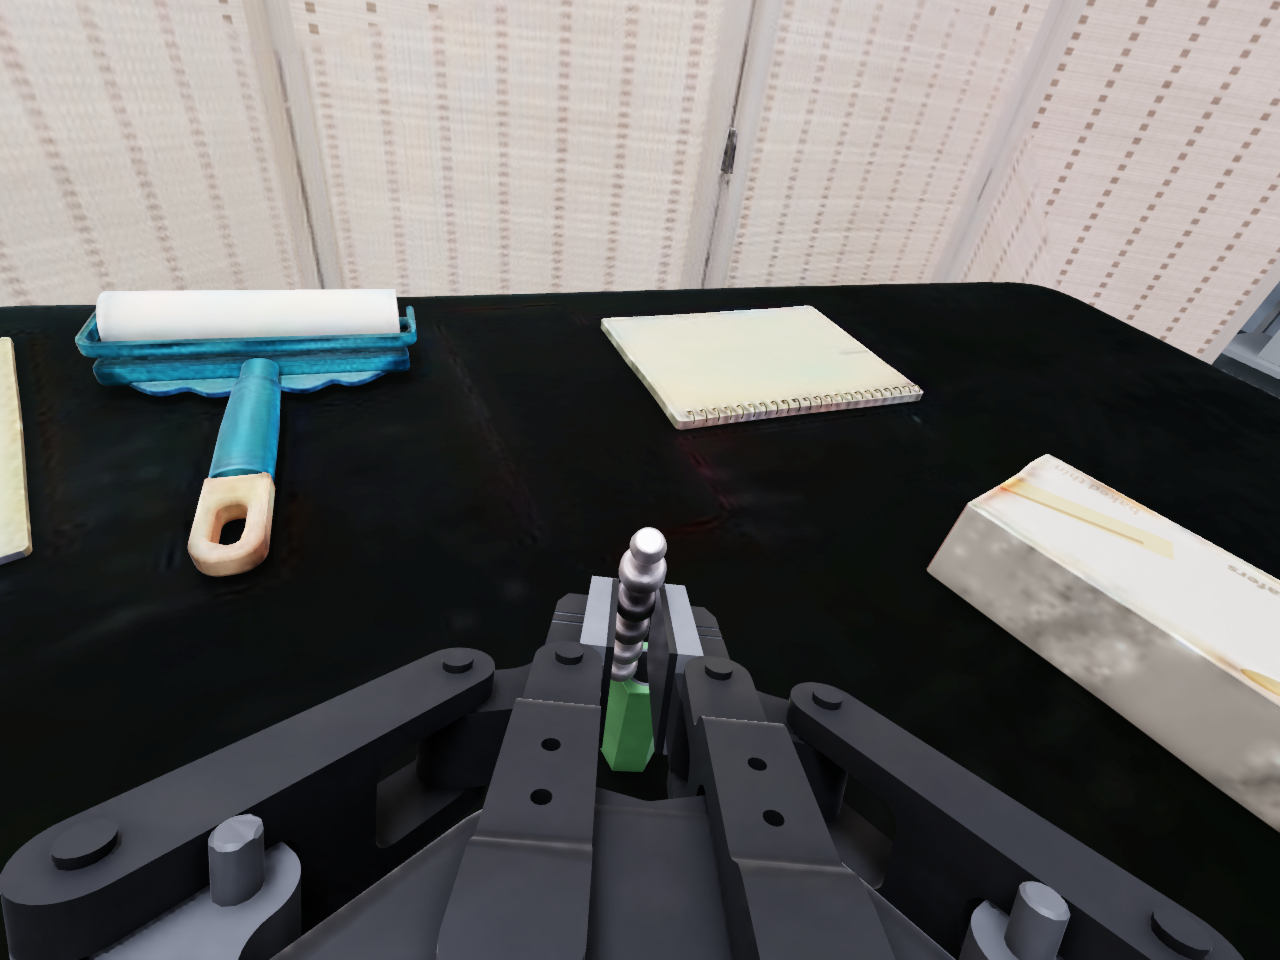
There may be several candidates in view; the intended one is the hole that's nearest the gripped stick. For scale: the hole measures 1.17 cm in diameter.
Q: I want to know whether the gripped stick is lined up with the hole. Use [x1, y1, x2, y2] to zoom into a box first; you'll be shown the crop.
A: [540, 560, 700, 720]
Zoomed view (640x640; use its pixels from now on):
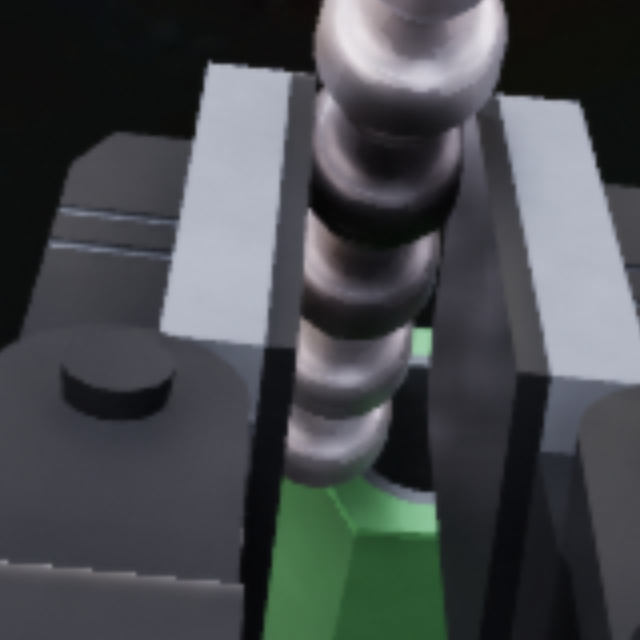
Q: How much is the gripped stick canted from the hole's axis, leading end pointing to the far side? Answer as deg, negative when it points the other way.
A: +15
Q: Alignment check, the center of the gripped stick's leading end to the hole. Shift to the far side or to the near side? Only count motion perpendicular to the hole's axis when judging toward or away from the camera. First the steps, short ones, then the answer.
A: Leading end at (319, 421), hole at (423, 427)
Gap along the axis ≈ 3.5 mm
Pushed straight in, it lands at (315, 446)
Its miss has a component of 42.6 px to the near side
Scale that way ≈ 10.83 px/mm
Offset = 42.6 / 10.83 = 3.9 mm
So: far side
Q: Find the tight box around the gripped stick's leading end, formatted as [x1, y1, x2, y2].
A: [251, 354, 387, 489]
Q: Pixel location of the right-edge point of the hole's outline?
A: (494, 443)
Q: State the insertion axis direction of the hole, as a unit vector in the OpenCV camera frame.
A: [-0.13, 0.77, 0.63]
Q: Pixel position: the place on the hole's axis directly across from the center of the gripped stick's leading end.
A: (429, 402)
